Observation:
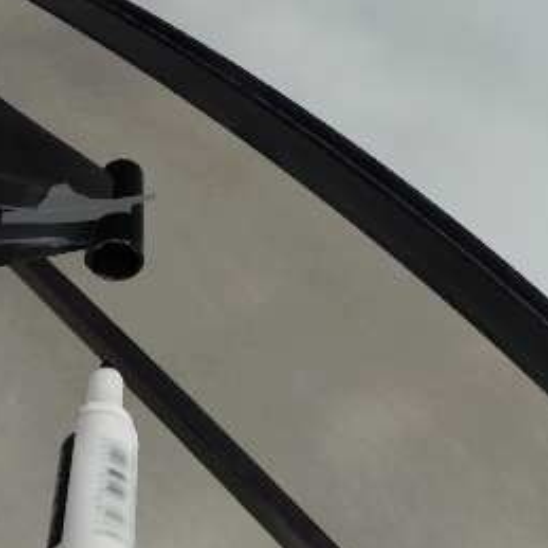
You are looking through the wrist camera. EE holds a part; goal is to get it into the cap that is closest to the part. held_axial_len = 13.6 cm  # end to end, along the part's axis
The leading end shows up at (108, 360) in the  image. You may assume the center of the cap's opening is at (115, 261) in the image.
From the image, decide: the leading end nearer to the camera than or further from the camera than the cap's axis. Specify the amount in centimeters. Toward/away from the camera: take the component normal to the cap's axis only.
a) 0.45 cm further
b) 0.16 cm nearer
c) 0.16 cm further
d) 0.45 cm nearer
c

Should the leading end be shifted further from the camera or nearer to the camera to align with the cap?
nearer

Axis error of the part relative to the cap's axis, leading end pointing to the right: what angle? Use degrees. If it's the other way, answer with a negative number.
1

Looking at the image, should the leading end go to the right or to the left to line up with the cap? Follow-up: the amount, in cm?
left, 0.01 cm

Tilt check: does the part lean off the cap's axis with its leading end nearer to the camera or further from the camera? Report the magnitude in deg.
further, 14 deg

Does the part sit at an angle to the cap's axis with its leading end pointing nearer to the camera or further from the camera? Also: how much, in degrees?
further, 14 deg
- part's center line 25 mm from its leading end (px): (100, 432)
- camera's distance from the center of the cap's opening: 19.9 cm
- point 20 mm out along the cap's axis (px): (110, 319)
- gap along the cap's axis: 3.11 cm
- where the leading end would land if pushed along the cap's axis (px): (115, 266)
